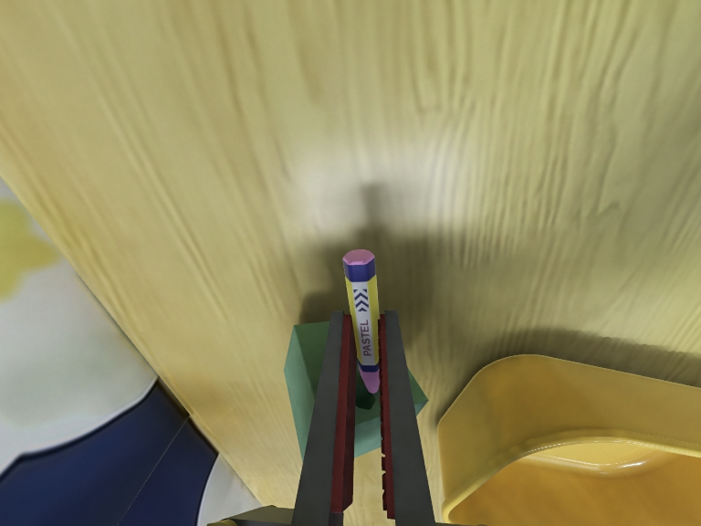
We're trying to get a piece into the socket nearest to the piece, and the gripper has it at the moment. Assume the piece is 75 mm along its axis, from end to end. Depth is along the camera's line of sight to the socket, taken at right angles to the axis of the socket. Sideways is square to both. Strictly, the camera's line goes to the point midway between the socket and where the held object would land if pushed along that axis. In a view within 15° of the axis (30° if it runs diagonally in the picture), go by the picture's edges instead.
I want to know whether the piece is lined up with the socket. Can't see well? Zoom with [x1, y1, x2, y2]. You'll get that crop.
[330, 320, 460, 450]
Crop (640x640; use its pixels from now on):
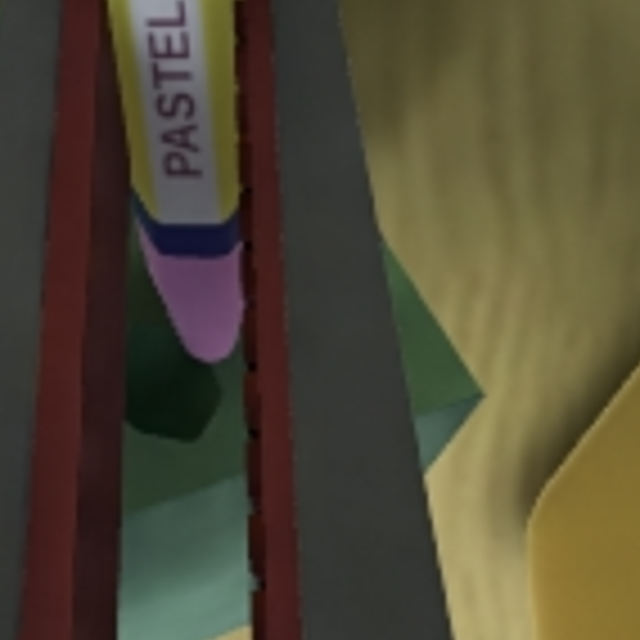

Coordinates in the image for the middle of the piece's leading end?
x=210, y=340

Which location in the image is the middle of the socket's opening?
x=164, y=380

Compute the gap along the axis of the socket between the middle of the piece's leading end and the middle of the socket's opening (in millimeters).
3.3 mm

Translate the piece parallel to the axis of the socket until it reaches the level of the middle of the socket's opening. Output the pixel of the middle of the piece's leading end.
x=199, y=358

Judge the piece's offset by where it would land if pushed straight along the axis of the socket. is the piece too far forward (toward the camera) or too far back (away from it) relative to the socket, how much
too far back, 4.5 mm

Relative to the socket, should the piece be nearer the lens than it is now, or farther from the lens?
Nearer

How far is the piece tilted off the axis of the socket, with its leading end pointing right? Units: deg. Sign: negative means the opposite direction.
20

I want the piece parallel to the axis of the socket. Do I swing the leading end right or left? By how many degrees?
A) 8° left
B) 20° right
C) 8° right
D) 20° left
D
